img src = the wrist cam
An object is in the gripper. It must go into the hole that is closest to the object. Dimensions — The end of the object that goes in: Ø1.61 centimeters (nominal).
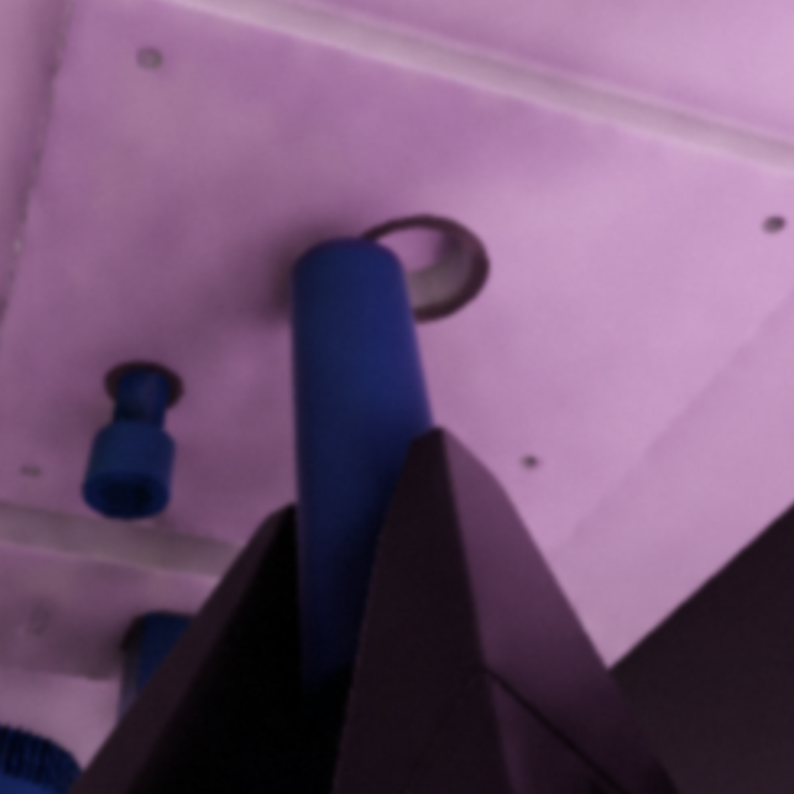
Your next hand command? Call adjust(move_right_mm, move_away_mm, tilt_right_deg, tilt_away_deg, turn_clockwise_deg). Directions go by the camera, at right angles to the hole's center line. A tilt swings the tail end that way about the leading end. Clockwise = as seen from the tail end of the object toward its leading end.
adjust(9.6, 6.3, -1, 0, 0)
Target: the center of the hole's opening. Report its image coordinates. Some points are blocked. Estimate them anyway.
[413, 271]
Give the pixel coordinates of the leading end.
[346, 277]
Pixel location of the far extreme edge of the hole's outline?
[418, 312]
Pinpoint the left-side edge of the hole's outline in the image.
[355, 279]
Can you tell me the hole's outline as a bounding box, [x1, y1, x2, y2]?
[355, 228, 472, 312]
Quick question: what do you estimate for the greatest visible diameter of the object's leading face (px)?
116 px
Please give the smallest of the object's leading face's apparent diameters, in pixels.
82 px
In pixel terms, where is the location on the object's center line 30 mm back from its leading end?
[369, 488]
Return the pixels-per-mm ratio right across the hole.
6.9
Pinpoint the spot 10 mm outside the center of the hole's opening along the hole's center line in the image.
[424, 326]
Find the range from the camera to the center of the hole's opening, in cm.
12.8 cm
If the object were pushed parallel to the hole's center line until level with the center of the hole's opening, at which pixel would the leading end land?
[343, 248]
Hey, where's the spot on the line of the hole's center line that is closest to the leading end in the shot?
[419, 300]
